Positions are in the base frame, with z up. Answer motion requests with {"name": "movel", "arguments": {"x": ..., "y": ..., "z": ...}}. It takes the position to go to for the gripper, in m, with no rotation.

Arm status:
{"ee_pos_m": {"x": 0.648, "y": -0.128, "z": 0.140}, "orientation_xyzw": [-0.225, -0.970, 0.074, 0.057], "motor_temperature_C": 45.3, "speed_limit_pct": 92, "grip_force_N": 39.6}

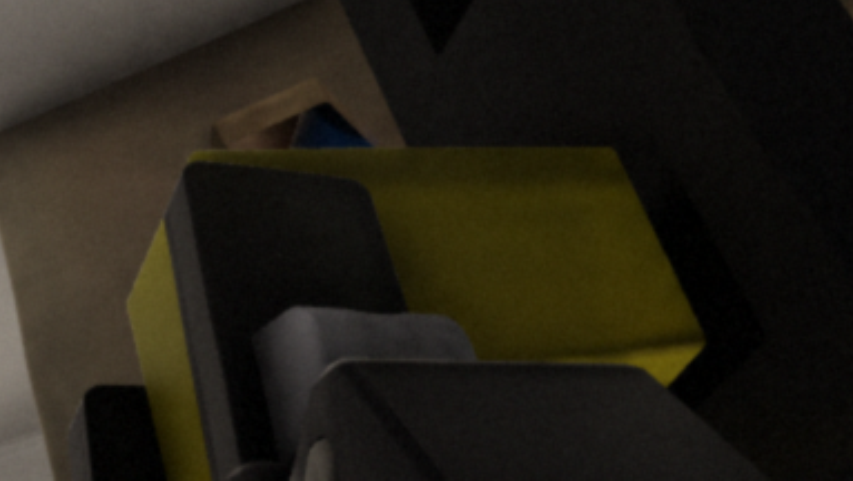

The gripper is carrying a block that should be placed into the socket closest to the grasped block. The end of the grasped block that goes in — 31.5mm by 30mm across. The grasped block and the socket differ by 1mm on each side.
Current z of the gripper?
0.140
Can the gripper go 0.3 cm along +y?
{"name": "movel", "arguments": {"x": 0.648, "y": -0.125, "z": 0.140}}
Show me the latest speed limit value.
92%
